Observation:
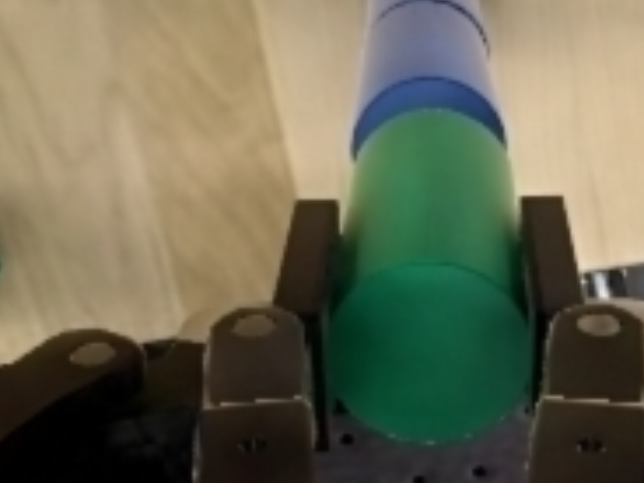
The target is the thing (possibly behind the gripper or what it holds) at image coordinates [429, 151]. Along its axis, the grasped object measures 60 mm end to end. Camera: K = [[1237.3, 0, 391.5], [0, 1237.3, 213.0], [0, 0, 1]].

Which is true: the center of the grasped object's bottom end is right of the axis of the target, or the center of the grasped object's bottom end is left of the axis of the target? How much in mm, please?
Right, 0.3 mm
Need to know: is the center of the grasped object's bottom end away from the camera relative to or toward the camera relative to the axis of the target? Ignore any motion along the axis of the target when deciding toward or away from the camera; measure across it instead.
Away
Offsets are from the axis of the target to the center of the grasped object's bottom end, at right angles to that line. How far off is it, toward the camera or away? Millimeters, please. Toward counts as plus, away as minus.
-2.4 mm
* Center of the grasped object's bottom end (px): [432, 183]
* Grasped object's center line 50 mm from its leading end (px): [429, 321]
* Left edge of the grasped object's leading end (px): [351, 187]
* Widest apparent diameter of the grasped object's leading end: 162 px
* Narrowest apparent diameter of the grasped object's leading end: 148 px
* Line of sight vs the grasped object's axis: 23°
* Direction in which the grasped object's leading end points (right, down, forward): [0.04, -0.42, 0.91]
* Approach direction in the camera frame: [0.01, -0.39, 0.92]
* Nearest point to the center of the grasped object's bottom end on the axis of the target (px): [430, 171]
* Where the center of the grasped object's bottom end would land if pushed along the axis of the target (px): [431, 163]
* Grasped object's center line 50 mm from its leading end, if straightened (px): [439, 312]
